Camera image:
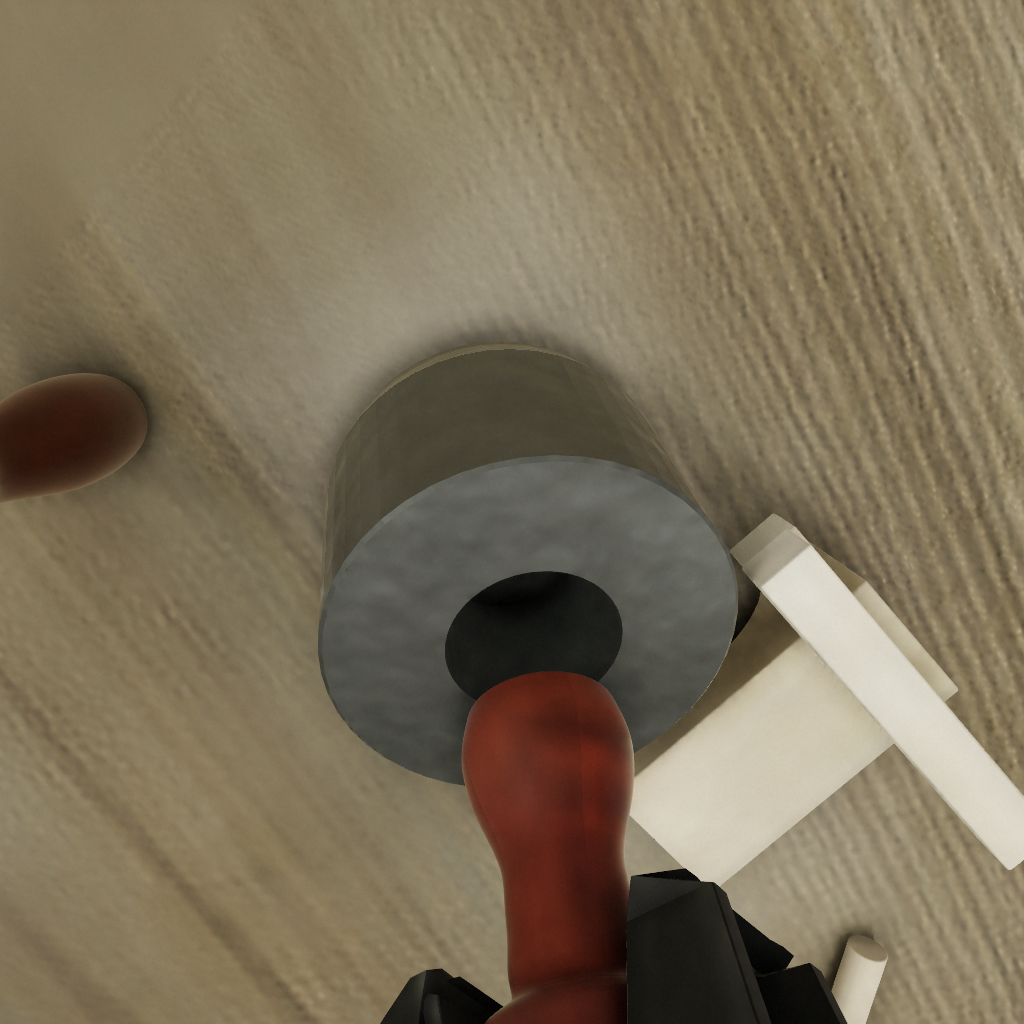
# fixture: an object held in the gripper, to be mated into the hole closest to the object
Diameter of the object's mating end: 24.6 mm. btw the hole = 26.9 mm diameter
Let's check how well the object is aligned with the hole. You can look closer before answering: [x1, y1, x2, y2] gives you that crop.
[300, 414, 910, 1024]
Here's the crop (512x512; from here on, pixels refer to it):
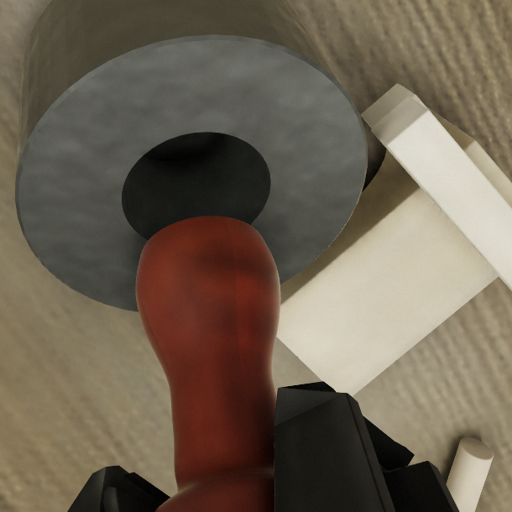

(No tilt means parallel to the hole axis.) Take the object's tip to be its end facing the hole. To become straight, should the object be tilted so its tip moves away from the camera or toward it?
It should be tilted so its tip moves away from the camera.

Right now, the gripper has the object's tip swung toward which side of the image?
Right

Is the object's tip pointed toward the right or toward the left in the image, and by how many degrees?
Toward the right, 5°

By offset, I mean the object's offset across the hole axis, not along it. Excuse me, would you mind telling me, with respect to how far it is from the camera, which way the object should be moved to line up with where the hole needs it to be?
Nearer the camera

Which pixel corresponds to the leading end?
(202,253)

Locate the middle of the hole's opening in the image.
(197,193)

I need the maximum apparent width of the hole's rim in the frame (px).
151

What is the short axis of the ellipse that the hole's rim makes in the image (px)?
114

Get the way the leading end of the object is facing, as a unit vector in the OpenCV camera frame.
[-0.10, -0.66, 0.75]

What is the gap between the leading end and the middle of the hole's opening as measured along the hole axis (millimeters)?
5.7

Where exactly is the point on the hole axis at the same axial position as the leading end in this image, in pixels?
(202,215)

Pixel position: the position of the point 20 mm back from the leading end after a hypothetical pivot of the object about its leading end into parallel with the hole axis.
(225,346)

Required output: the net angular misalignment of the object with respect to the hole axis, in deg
10
